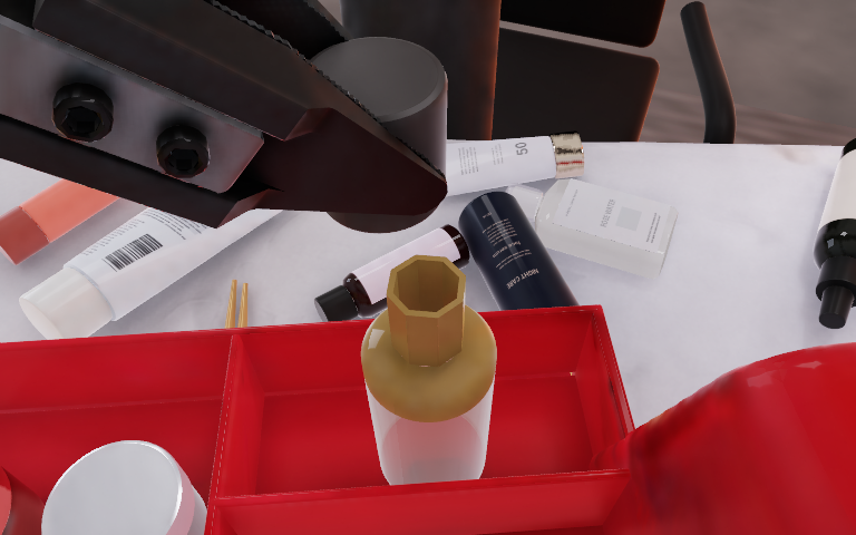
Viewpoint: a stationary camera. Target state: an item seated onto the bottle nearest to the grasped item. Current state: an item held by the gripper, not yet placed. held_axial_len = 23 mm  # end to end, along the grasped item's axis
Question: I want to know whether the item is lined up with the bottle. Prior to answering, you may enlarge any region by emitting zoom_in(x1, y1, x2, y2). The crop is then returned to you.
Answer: zoom_in(180, 0, 670, 490)
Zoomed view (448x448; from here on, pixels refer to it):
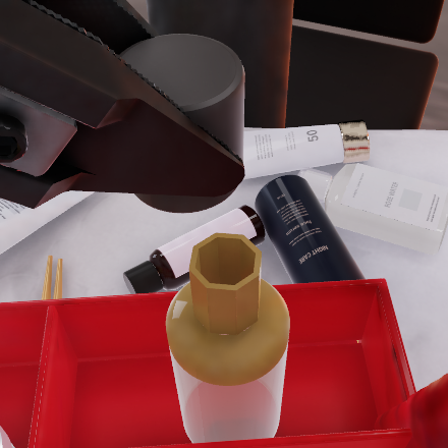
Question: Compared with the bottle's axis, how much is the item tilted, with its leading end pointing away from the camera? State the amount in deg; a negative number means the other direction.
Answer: -1
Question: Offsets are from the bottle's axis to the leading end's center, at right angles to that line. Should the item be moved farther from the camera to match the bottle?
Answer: Yes
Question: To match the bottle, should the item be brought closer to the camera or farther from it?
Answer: Farther
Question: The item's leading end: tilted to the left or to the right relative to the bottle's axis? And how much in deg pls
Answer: 1 degree left
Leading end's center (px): [184, 172]
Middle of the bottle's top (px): [225, 260]
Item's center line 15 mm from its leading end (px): [179, 108]
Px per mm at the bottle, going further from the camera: 3.4
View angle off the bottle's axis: 37 degrees
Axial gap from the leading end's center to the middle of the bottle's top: 32.7 mm
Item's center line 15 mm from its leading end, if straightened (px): [178, 109]
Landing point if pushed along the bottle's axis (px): [195, 275]
